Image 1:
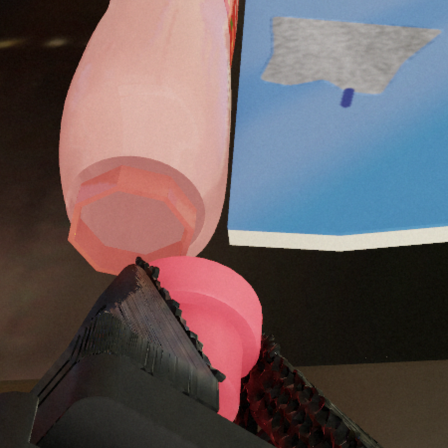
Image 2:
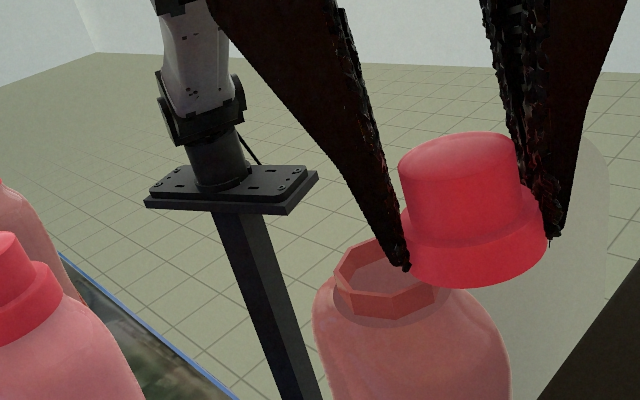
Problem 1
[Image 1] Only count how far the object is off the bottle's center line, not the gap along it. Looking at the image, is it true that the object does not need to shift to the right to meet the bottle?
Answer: Yes
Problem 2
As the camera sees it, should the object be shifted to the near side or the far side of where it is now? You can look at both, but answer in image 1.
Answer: the near side
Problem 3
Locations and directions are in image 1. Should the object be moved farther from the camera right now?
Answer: No
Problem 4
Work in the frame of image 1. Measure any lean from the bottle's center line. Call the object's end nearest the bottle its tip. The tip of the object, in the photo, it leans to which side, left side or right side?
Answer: right
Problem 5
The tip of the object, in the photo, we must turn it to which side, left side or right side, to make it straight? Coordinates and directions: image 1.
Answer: left
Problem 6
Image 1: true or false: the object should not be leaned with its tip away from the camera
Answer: true
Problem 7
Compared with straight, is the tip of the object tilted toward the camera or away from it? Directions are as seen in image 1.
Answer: The tip is tilted 5° away from the camera.
